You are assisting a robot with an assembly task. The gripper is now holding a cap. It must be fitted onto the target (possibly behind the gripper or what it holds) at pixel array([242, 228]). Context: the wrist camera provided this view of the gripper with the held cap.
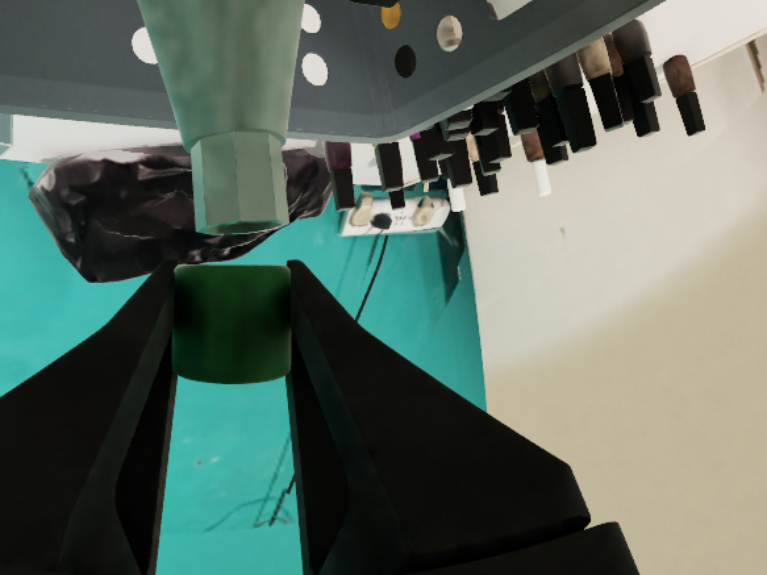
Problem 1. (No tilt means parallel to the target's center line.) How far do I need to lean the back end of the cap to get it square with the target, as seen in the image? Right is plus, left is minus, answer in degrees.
5°

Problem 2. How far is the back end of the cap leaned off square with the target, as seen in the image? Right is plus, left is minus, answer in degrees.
-5°

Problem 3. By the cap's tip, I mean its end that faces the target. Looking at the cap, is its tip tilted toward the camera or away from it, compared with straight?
toward

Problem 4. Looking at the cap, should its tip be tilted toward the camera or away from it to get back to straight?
away

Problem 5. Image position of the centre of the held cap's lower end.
(232, 265)

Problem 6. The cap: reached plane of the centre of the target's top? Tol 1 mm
No

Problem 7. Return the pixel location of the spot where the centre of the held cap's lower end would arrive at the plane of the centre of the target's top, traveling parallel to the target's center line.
(229, 231)

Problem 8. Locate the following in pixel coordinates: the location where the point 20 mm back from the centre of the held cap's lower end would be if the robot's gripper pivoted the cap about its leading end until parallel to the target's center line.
(240, 365)
